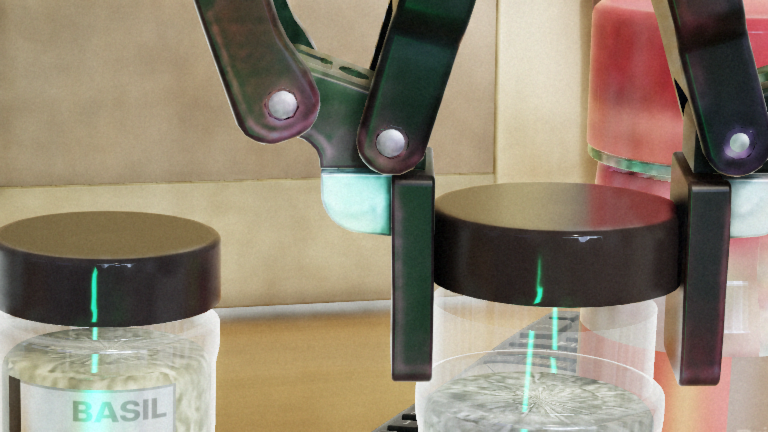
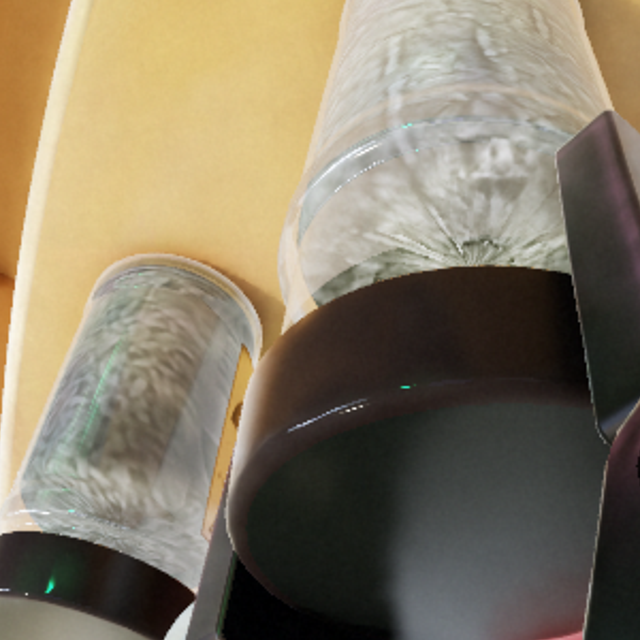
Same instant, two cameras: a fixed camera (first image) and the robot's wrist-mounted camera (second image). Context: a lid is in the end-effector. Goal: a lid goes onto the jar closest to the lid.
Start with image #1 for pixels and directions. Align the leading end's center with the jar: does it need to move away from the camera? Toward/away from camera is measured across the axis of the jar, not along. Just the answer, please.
no
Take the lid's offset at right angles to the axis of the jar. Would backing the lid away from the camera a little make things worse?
Yes
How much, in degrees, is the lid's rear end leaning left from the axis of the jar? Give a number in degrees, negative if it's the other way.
+1
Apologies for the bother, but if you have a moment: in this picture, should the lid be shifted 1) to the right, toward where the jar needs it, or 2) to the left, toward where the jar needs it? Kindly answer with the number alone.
2
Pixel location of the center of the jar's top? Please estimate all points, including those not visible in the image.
[540, 380]
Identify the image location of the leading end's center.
[554, 276]
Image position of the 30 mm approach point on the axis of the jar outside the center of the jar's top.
[548, 216]
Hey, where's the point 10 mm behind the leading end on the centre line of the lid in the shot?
[555, 220]
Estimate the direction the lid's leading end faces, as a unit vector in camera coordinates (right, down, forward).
[-0.01, 0.98, 0.21]
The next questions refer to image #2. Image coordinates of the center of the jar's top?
[473, 293]
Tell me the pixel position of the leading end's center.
[477, 439]
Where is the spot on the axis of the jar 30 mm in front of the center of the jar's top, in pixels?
[487, 524]
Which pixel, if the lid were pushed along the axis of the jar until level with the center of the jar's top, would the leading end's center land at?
[470, 307]
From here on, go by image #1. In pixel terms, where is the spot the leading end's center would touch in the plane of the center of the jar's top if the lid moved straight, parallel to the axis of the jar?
[549, 379]
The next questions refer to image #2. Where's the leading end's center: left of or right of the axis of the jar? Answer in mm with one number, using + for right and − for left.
0
